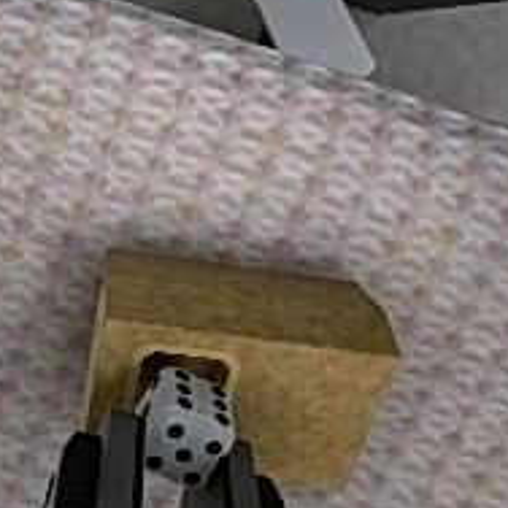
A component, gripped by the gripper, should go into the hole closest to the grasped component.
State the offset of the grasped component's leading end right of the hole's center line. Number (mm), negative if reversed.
-0.2

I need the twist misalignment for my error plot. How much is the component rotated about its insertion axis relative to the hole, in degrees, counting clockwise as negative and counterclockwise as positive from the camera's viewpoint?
-19.2°

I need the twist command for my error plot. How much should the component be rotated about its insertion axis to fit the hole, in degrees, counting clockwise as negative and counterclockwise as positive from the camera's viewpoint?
19.2°

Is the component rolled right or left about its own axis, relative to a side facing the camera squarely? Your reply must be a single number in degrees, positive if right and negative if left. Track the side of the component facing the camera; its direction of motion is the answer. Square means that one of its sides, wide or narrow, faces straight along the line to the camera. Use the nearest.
+33.0

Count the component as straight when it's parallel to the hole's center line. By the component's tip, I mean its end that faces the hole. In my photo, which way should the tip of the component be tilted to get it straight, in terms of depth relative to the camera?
Toward the camera

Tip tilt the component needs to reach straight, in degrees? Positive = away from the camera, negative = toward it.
-7.7°

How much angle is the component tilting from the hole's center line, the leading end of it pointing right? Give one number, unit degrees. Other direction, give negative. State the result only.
-1.4
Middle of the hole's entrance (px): (180, 388)
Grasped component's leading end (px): (179, 400)
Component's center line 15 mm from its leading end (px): (184, 454)
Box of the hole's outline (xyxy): [130, 349, 233, 424]
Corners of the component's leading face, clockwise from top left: (165, 357), (231, 387), (193, 440), (129, 412)
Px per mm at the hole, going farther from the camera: 3.7
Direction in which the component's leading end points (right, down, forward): [-0.02, -0.38, 0.93]
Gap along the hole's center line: 3.1 mm
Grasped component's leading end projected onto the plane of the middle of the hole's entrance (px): (179, 388)
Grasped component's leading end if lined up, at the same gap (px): (181, 399)
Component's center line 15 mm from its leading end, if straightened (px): (182, 462)
